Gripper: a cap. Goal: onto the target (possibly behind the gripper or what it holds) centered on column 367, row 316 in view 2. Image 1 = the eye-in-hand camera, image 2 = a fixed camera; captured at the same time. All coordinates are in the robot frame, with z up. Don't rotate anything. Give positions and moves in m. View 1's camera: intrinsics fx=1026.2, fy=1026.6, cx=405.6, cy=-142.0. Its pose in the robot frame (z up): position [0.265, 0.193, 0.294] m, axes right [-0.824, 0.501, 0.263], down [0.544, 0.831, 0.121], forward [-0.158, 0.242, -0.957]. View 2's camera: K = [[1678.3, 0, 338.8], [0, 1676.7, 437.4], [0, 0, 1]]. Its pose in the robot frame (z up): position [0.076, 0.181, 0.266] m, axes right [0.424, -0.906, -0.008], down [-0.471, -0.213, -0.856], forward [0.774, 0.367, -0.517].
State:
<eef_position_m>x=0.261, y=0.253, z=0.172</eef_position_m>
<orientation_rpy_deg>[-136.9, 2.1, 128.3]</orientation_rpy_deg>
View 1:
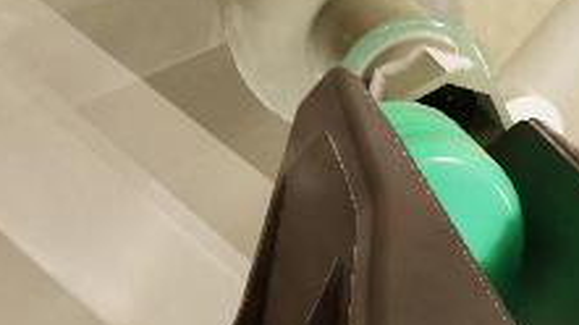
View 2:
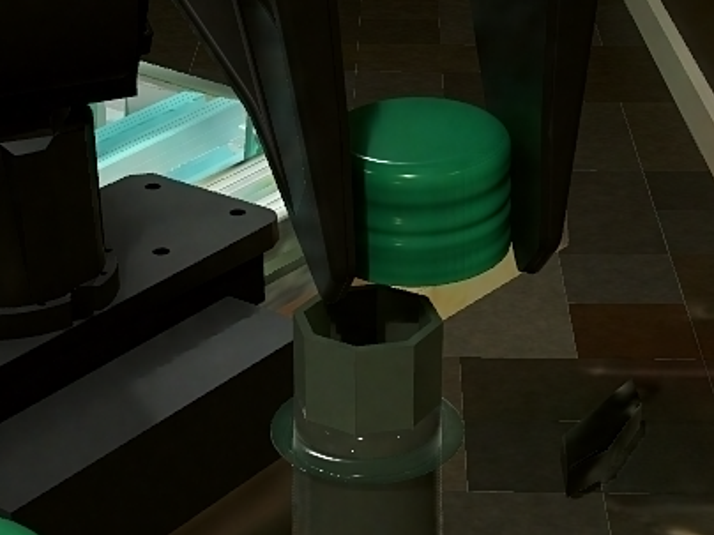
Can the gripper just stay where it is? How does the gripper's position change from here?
x=0.000, y=0.000, z=0.000

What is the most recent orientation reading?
[-136.9, 2.1, 128.3]
